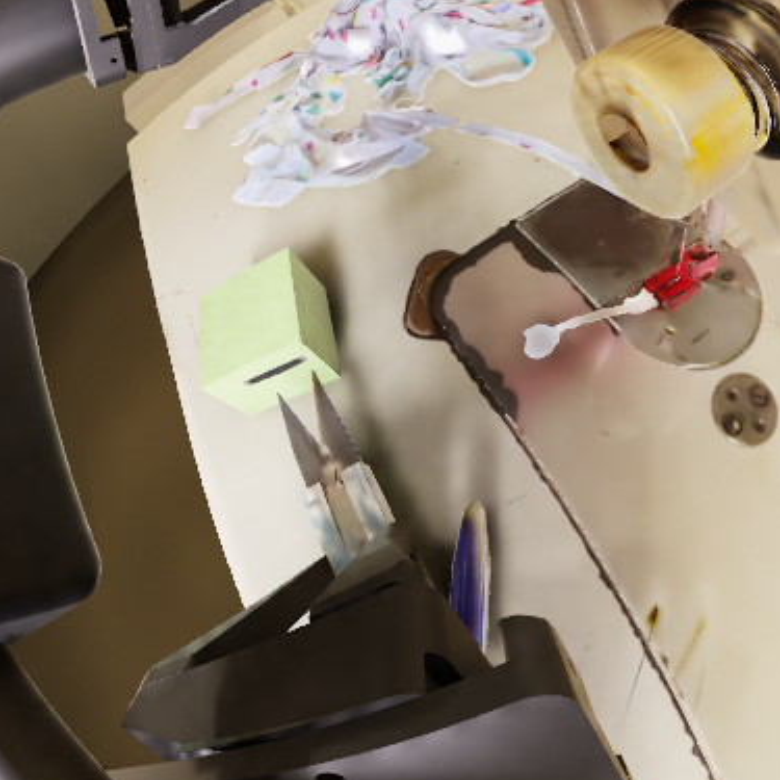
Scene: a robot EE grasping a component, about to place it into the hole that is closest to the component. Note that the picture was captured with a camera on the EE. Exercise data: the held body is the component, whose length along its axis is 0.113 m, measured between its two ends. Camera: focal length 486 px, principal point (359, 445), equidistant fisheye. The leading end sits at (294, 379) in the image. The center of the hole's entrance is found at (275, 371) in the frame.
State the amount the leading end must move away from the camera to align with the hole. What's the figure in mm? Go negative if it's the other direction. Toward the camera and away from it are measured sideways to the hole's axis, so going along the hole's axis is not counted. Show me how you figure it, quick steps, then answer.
Leading end at (294, 379), hole at (275, 371)
Gap along the axis ≈ 7.1 mm
Pushed straight in, it lands at (292, 364)
Its miss has a component of 5.4 px nearer to the camera
Scale that way ≈ 1.43 px/mm
Offset = 5.4 / 1.43 = 3.8 mm
So: 3.8
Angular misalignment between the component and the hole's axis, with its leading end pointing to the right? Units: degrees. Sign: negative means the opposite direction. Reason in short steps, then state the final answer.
Leading end at (294, 379)
50 mm back along its center line: (345, 501)
If it were straight, that would be at (313, 509)
The difference has a component of 33.5 px to the right
At about 3.01 px/mm, that's 33.5 / 3.01 = 11.1 mm
Its rear end leans asin(11.1 / 50) = 13° that way, so its leading end points to the left
So: -13
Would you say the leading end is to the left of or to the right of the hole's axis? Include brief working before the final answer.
Leading end at (294, 379), hole at (275, 371)
Gap along the axis ≈ 7.1 mm
Pushed straight in, it lands at (292, 364)
Its miss has a component of 18.1 px to the right
Scale that way ≈ 2.62 px/mm
Offset = 18.1 / 2.62 = 6.9 mm
So: Right
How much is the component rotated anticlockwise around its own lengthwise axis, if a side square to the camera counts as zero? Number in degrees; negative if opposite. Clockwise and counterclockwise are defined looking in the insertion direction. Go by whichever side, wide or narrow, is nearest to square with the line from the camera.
21
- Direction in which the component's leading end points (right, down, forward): [-0.39, -0.86, 0.32]
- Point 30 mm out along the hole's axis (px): (283, 442)
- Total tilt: 13°
